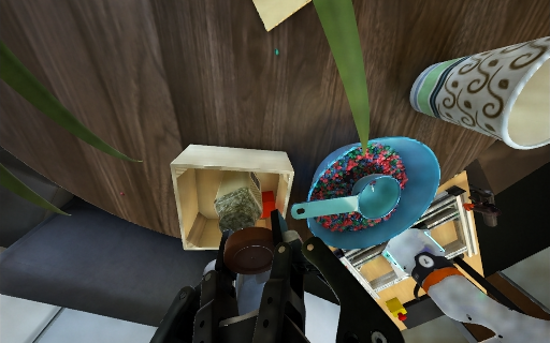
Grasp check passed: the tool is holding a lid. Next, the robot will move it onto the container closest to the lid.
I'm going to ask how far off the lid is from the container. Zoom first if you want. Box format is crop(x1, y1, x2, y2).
crop(210, 150, 330, 270)
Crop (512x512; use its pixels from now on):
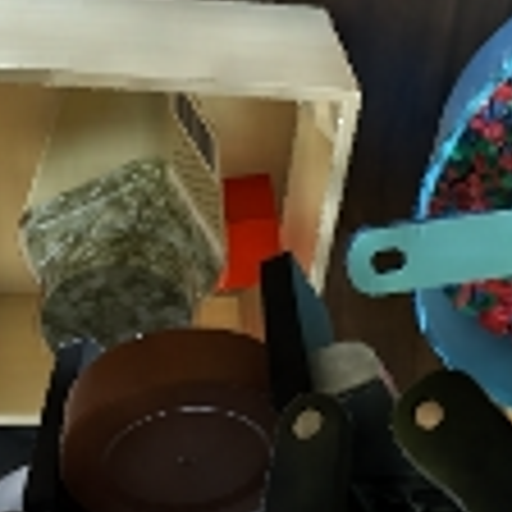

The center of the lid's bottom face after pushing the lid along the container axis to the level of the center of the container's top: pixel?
(187, 303)

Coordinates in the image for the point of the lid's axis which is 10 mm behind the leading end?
(187, 456)

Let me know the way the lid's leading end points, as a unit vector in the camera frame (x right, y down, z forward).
[-0.12, -0.51, 0.85]

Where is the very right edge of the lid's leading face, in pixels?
(301, 404)

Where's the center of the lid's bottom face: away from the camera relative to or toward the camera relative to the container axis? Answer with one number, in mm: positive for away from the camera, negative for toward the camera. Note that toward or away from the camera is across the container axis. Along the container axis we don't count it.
-7.7

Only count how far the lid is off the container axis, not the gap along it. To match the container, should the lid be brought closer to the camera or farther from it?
Farther

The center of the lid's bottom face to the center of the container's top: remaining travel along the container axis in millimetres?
27.9 mm

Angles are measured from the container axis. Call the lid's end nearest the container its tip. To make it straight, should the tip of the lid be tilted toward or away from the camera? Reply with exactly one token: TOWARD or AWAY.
AWAY

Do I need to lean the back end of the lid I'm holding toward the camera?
Yes.

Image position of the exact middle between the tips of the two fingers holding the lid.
(196, 320)

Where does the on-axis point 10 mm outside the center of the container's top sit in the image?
(113, 362)

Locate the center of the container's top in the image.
(117, 327)

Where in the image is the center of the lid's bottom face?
(186, 407)

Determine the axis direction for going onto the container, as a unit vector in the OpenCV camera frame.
[-0.10, -0.46, 0.88]

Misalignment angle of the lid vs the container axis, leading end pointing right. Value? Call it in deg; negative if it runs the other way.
-2
